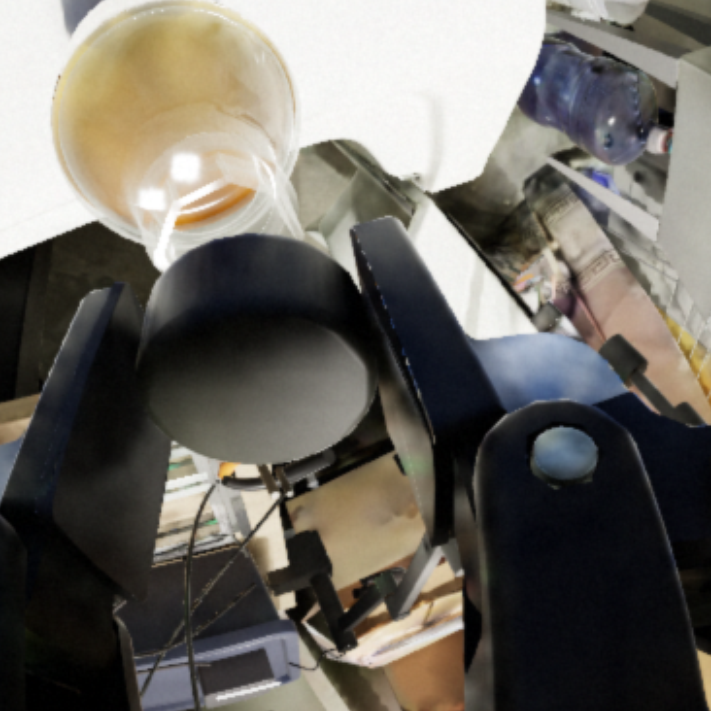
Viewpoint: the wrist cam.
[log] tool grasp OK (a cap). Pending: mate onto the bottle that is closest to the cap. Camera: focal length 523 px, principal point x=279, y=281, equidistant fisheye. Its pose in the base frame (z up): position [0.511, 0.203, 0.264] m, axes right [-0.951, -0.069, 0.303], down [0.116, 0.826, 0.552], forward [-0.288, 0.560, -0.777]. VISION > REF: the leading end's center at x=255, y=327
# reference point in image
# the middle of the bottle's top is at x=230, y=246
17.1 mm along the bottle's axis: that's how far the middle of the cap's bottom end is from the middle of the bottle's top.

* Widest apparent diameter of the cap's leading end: 218 px
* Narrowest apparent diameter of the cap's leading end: 168 px
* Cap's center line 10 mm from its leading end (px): x=256, y=380
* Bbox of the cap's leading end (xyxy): [146, 231, 364, 400]
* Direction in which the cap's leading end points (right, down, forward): [-0.04, -0.58, 0.81]
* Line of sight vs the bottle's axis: 33°
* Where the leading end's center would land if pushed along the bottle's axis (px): x=227, y=261
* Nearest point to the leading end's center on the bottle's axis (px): x=260, y=310

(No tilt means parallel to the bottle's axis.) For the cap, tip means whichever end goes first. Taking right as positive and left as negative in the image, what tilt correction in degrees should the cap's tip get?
-14°

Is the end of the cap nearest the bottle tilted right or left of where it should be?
right

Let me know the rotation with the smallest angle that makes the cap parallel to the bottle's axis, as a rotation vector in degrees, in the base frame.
[1, -15, 0]

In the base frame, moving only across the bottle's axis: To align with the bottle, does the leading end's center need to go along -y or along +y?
-y

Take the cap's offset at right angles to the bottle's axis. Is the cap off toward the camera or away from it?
away

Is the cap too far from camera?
Yes

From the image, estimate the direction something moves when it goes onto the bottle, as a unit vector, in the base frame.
[0.00, 0.00, -1.00]
